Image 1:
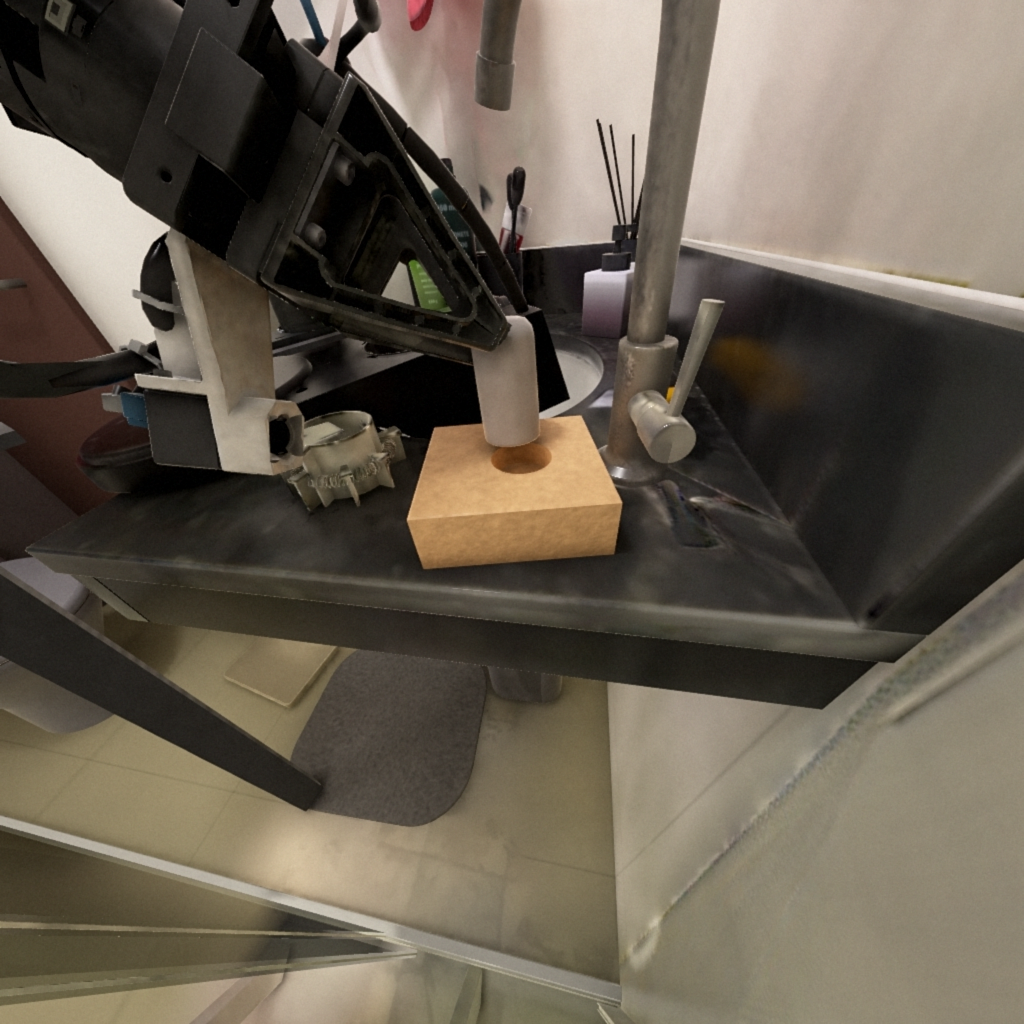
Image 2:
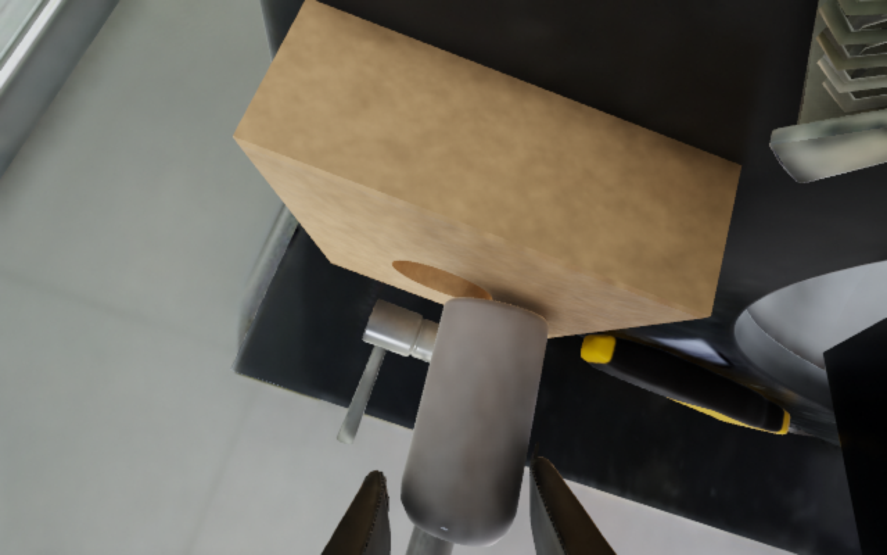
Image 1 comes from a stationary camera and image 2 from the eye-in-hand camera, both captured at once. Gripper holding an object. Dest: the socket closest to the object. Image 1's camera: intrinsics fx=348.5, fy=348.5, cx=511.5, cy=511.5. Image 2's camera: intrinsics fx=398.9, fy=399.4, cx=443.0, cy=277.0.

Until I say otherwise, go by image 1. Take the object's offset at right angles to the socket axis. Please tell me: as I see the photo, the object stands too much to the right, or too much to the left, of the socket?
Too much to the left
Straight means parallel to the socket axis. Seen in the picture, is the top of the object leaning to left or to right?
left
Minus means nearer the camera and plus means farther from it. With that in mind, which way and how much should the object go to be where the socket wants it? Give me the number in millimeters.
-16.7 mm
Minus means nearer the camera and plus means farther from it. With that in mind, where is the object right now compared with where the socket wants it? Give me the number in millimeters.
+16.7 mm
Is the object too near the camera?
No
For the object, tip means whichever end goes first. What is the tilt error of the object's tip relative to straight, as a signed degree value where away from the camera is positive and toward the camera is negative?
-5.9°
